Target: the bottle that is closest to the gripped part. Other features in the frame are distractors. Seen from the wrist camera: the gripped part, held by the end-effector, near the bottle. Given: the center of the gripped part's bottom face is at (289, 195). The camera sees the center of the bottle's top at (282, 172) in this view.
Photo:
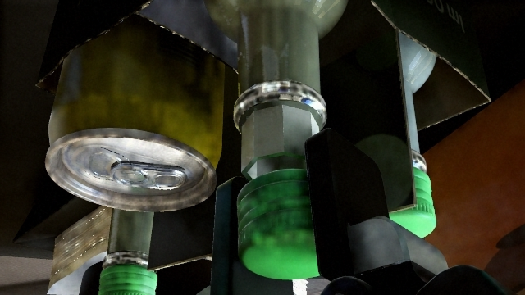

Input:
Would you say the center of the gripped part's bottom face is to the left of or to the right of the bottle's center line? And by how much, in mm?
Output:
right, 1.6 mm

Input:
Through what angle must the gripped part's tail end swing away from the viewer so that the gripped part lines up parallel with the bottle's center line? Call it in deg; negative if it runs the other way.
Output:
6

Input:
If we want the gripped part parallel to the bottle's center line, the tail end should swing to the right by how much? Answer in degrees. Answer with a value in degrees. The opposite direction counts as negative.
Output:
-1

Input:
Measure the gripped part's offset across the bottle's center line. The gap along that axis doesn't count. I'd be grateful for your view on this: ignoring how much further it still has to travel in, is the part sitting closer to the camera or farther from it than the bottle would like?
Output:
closer

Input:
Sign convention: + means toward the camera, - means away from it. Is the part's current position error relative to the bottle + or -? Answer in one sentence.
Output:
The error is +.
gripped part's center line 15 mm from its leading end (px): (292, 250)
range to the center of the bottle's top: 13.9 cm
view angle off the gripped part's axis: 57°
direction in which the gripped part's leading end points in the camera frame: [-0.02, -0.79, 0.61]
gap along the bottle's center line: 7.2 mm
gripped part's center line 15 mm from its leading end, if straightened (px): (291, 253)
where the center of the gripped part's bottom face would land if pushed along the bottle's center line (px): (288, 169)
